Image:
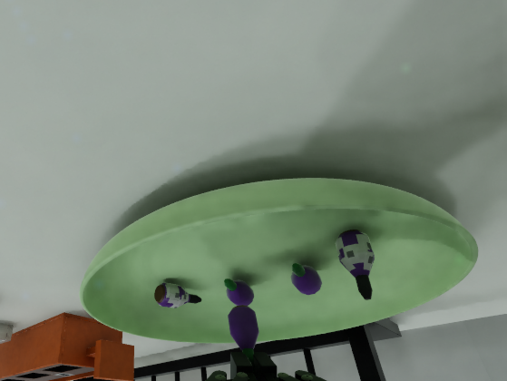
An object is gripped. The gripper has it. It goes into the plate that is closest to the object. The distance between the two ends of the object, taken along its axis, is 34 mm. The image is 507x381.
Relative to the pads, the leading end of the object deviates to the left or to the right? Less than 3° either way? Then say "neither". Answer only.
neither

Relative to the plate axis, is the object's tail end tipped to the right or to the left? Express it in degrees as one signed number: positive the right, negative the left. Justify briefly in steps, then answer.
Leading end at (240, 309)
20 mm back along its center line: (246, 344)
If it were straight, that would be at (246, 346)
The difference has a component of 1.0 px to the right
At about 1.92 px/mm, that's 1.0 / 1.92 = 0.5 mm
Its tail end leans asin(0.5 / 20) = 1° that way, so its leading end points to the left
=> 1

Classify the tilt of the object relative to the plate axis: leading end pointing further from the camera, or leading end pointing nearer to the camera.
Further
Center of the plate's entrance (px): (257, 304)
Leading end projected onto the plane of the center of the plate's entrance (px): (240, 306)
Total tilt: 9°
